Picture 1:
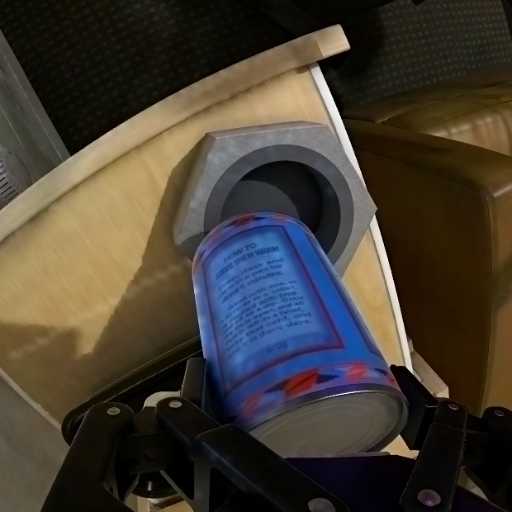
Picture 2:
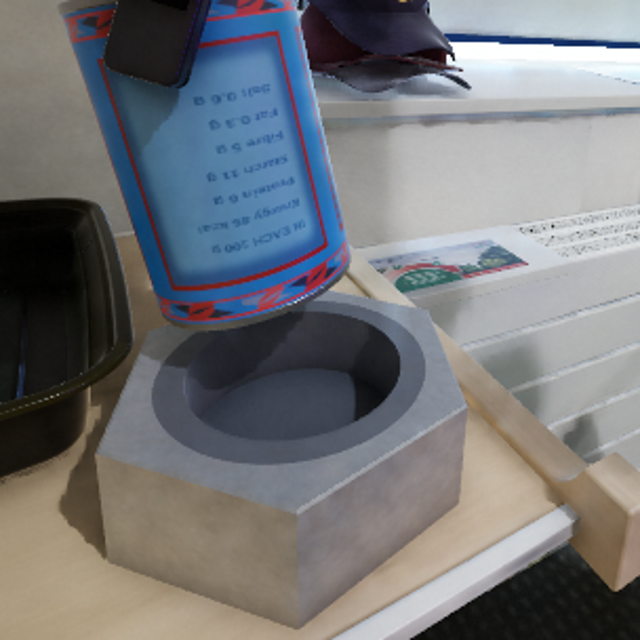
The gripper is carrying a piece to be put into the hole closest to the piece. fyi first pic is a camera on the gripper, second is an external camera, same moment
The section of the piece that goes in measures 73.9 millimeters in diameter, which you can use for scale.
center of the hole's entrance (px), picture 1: (282, 223)
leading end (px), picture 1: (256, 266)
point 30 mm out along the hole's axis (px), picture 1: (299, 239)
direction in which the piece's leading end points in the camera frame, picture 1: [-0.17, -0.69, 0.70]
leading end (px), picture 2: (261, 279)
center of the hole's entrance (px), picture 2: (297, 365)
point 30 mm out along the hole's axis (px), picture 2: (296, 294)
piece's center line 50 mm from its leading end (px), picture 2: (228, 162)
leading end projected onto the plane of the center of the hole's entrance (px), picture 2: (262, 333)
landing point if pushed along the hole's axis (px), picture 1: (247, 251)
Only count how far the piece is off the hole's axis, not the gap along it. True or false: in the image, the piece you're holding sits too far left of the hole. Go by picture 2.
True
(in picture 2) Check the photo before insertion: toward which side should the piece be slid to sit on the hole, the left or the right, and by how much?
The right, 13.2 mm
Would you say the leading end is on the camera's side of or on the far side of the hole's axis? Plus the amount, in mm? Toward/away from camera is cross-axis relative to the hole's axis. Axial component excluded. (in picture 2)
far side, 25.0 mm
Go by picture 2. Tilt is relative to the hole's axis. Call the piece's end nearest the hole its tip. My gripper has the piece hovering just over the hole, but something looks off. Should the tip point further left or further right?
Further left.
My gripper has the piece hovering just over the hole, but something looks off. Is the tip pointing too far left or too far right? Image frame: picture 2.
Too far right.
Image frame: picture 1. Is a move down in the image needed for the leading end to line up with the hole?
no
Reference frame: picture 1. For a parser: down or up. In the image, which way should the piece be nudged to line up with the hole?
up
